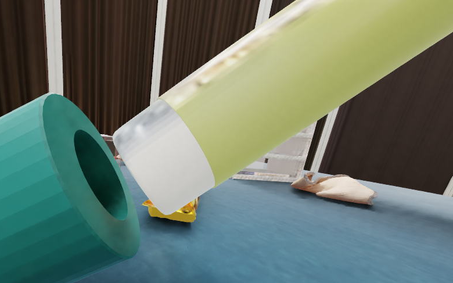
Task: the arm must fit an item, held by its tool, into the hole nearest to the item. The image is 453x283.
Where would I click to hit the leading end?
(139, 176)

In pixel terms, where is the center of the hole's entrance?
(105, 175)

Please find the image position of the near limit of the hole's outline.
(86, 181)

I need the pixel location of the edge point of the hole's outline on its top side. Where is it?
(82, 130)

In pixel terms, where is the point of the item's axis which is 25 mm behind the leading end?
(196, 138)

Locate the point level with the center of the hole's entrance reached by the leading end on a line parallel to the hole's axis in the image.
(107, 190)

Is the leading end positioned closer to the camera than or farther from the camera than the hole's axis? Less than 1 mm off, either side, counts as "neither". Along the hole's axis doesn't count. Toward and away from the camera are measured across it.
Closer

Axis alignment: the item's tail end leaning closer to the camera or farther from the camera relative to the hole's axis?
Farther

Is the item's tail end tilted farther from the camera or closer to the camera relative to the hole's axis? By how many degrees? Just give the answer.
2° farther

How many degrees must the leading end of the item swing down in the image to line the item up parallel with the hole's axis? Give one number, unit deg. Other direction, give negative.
-9

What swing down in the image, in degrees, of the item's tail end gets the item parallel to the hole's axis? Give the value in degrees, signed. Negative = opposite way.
9

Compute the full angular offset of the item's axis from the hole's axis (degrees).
10
